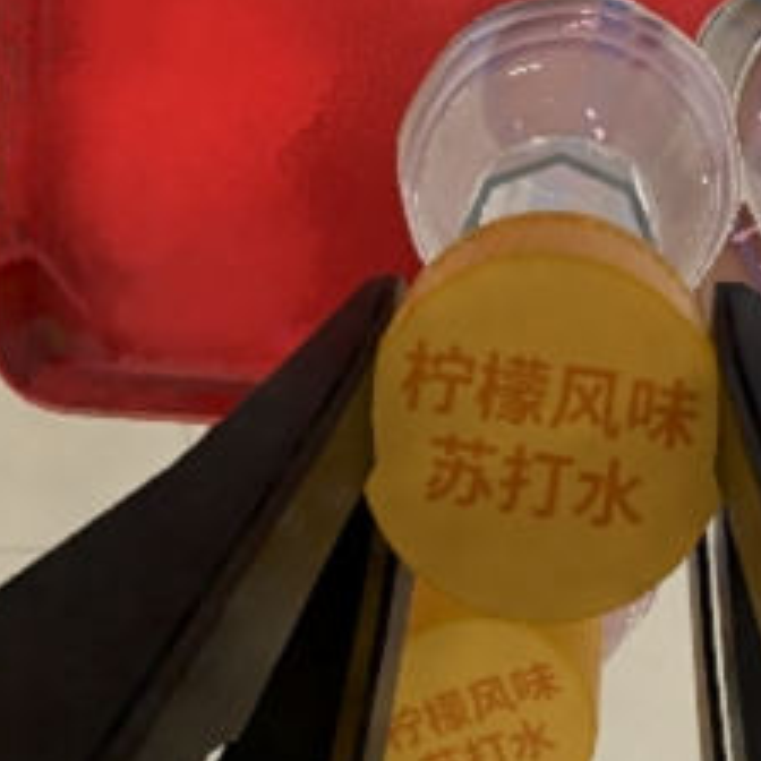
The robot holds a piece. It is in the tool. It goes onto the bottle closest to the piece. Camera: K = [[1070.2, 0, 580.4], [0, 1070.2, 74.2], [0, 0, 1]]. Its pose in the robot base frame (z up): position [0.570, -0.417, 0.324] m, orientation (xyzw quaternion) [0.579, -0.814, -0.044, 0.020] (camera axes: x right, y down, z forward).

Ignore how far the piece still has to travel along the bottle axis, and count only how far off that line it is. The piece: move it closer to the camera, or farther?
Closer
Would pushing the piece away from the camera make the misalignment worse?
Yes
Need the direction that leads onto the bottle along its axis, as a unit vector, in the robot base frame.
[0.00, 0.00, -1.00]
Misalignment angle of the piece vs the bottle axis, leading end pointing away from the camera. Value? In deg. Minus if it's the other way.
5
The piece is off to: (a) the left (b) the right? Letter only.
b
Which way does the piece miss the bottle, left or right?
right
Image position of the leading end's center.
[550, 372]
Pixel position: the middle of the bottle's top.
[557, 256]
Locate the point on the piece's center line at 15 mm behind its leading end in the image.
[544, 425]
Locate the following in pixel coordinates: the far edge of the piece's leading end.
[528, 532]
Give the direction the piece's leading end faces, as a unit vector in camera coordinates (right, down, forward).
[0.00, -0.01, 1.00]
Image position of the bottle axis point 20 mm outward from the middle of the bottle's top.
[550, 306]
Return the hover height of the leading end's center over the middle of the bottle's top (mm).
29 mm
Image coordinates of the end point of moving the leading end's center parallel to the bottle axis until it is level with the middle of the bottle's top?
[561, 284]
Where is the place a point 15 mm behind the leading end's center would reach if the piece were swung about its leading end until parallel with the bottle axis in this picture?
[541, 440]
